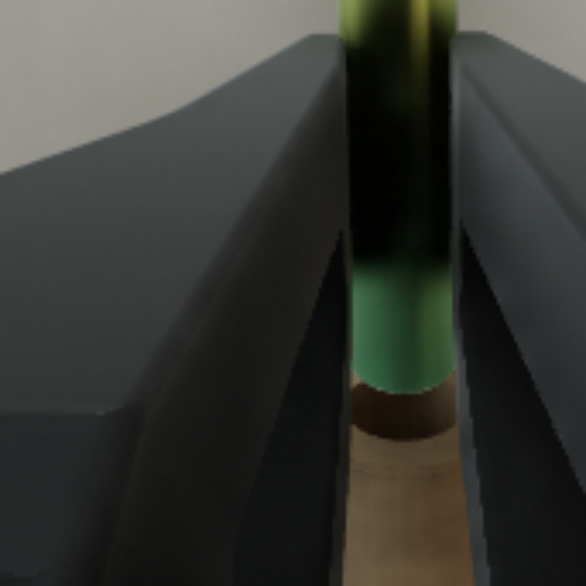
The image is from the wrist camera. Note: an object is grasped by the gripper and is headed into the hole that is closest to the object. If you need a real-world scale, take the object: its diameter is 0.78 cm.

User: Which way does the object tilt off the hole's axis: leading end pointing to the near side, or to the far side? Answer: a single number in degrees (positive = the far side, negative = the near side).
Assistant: 5

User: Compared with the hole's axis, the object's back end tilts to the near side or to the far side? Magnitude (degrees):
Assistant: 5° to the near side

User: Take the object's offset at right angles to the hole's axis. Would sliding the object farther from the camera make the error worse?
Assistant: No

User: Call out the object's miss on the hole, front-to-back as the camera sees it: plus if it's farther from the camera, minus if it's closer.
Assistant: -5.2 mm
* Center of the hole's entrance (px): (404, 404)
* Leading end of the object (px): (403, 371)
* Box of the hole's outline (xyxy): [344, 371, 464, 441]
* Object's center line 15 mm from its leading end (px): (400, 188)
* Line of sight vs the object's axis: 52°
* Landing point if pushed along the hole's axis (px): (405, 446)
